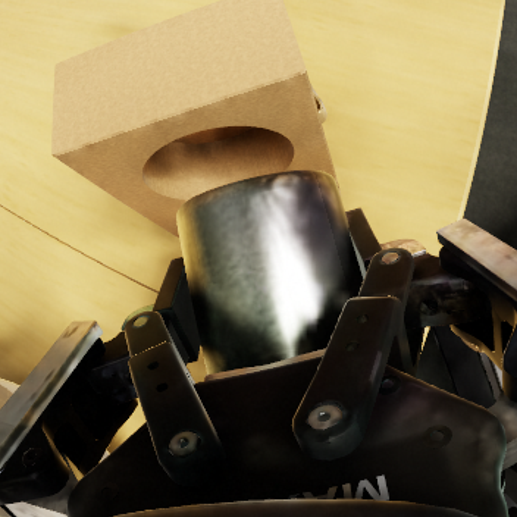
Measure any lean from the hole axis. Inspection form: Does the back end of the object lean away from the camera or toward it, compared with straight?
The back end leans 11° away from the camera.
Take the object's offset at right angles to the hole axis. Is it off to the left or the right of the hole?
right
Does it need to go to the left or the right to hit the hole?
left
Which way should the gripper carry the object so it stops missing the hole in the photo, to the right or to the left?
It should carry it to the left.
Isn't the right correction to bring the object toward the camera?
No
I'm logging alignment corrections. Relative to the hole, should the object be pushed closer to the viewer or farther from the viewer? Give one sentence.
It should be pushed farther from the viewer.
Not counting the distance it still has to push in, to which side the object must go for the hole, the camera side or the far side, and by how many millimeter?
To the far side, 10.4 mm.
